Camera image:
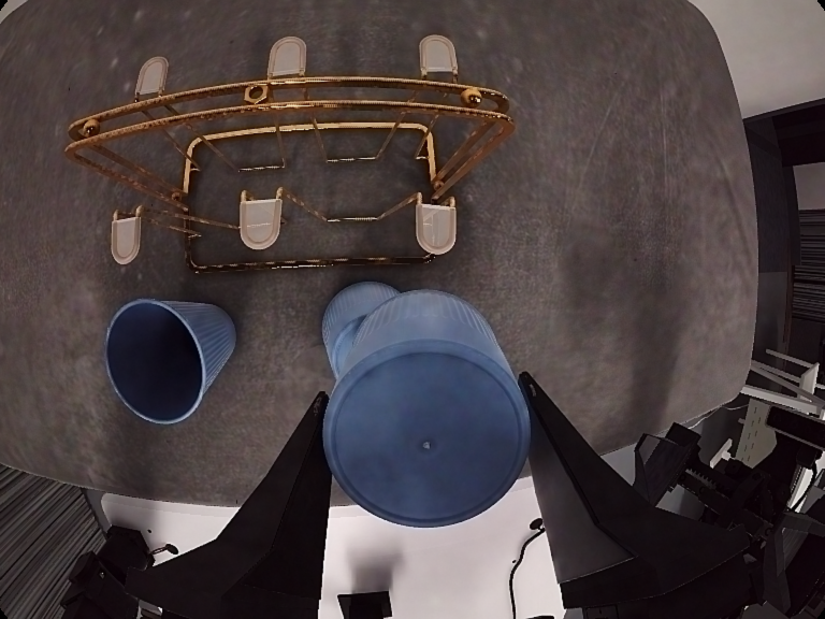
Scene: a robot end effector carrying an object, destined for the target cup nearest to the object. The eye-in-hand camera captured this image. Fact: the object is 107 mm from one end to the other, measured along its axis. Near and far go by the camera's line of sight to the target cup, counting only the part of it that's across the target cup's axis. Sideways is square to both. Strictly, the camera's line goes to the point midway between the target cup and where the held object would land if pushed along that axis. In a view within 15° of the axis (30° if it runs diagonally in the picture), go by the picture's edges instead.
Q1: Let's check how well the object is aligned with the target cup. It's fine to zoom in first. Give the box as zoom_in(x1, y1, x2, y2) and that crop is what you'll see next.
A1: zoom_in(210, 260, 560, 610)
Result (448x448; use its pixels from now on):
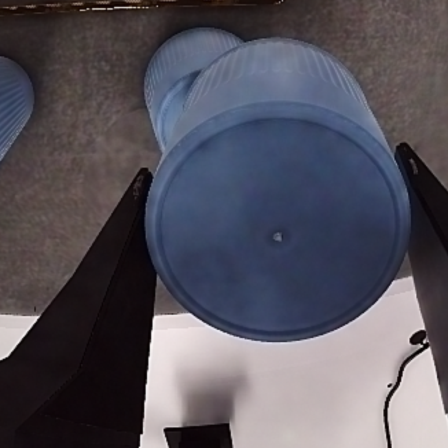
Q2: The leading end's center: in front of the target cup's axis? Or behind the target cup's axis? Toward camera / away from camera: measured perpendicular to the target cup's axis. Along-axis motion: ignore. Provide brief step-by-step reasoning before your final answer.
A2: Leading end at (275, 135), target cup at (216, 127)
Gap along the axis ≈ 15.9 mm
Pushed straight on, it lands at (268, 125)
Its miss has a component of 22.3 px away from the viewer
Scale that way ≈ 2.06 px/mm
Offset = 22.3 / 2.06 = 10.8 mm
=> behind
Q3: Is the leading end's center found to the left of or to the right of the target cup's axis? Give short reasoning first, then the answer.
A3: Leading end at (275, 135), target cup at (216, 127)
Gap along the axis ≈ 15.9 mm
Pushed straight on, it lands at (268, 125)
Its miss has a component of 47.2 px to the right
Scale that way ≈ 2.15 px/mm
Offset = 47.2 / 2.15 = 22.0 mm
=> right
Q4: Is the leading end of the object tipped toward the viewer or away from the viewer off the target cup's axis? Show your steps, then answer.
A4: If it were straight, the object would be seen about 20° from end-on
It's seen about 12° from end-on
Its back end leans 20 - 12 = 8° toward the viewer, so its leading end points away from the viewer
=> away
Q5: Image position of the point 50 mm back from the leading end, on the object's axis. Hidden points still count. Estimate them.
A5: (276, 165)
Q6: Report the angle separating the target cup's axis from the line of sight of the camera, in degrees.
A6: 16°
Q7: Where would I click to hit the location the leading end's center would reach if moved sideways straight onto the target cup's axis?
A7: (219, 137)
